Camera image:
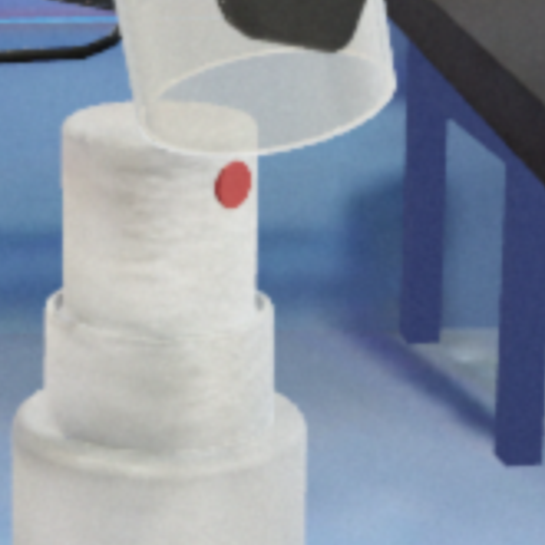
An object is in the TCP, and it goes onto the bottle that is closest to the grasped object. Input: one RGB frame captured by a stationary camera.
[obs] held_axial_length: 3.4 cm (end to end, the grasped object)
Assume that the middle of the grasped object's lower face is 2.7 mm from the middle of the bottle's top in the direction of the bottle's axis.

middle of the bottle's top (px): [159, 118]
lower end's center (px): [265, 101]
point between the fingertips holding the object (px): [183, 22]
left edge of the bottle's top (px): [61, 118]
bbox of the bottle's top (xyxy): [63, 98, 257, 140]
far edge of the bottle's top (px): [162, 97]
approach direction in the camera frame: [0.02, 0.96, 0.29]
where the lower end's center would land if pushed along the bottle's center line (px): [265, 132]
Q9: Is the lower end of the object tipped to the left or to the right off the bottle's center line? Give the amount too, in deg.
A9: 10 degrees right
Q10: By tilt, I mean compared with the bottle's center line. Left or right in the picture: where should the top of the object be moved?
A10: Right
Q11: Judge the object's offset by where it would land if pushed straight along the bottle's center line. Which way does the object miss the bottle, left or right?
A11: right
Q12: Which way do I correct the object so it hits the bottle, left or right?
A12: left
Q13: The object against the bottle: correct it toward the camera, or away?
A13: away
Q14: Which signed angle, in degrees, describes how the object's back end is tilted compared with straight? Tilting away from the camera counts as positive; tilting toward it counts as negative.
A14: -11°
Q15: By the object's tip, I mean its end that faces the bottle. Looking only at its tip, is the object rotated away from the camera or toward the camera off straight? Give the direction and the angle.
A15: Away from the camera, 11°
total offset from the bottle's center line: 10.8 mm
